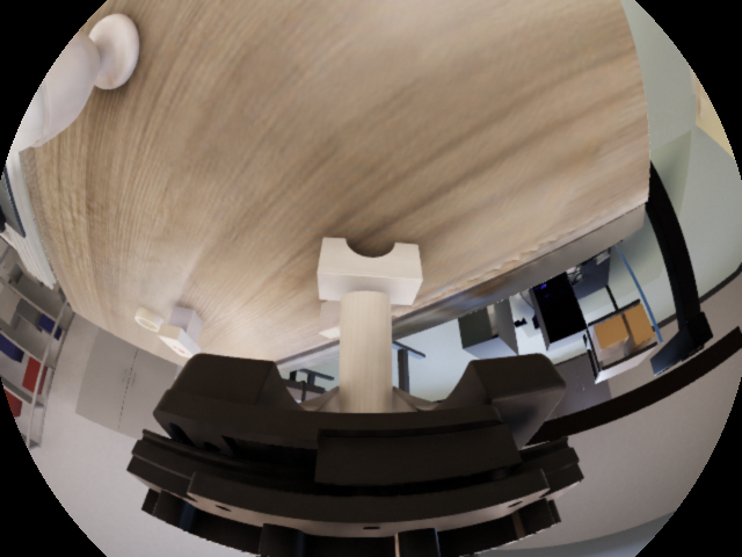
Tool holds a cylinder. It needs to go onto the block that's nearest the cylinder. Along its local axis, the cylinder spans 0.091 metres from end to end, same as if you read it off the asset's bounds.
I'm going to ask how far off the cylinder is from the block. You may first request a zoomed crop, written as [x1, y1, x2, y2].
[270, 230, 500, 460]
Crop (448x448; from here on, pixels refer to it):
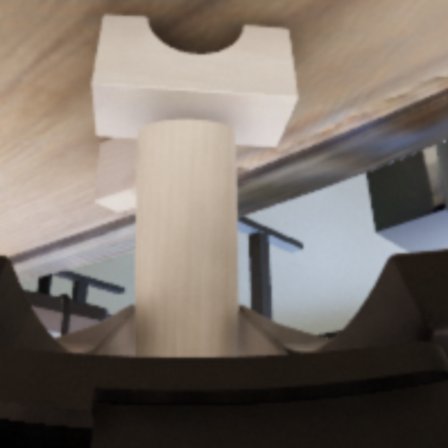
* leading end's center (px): (186, 133)
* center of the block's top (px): (191, 119)
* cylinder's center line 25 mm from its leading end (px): (186, 214)
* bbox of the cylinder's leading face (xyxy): [137, 119, 235, 145]
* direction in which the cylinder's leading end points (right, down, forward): [0.00, -0.94, 0.34]
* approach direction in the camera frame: [0.01, -0.81, 0.59]
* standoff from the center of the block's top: 5.2 mm
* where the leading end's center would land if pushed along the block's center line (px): (186, 119)
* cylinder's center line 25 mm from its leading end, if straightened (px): (184, 208)

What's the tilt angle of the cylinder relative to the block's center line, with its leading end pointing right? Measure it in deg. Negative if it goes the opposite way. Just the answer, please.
-1.0

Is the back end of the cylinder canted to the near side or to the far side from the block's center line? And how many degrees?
16.5° to the far side

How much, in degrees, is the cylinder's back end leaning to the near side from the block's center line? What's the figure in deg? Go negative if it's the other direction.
-16.5
